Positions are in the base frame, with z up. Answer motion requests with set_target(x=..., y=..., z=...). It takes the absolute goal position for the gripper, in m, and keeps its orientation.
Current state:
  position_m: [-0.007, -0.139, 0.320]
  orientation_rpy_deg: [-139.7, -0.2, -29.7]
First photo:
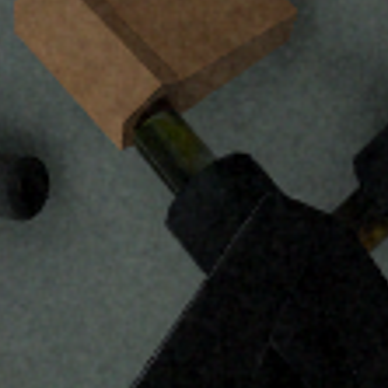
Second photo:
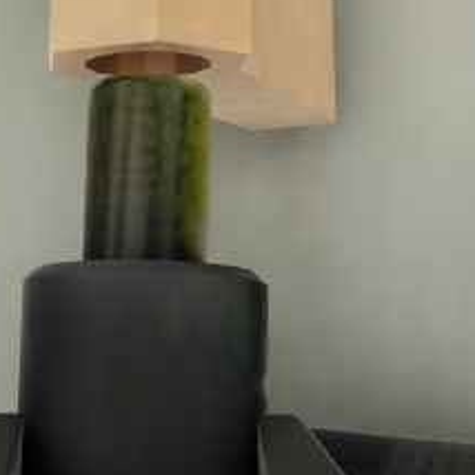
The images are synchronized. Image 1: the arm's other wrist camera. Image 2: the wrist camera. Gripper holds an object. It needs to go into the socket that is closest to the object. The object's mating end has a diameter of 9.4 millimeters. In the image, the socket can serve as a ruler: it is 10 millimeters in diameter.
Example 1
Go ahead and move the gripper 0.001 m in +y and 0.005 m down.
set_target(x=-0.007, y=-0.138, z=0.315)
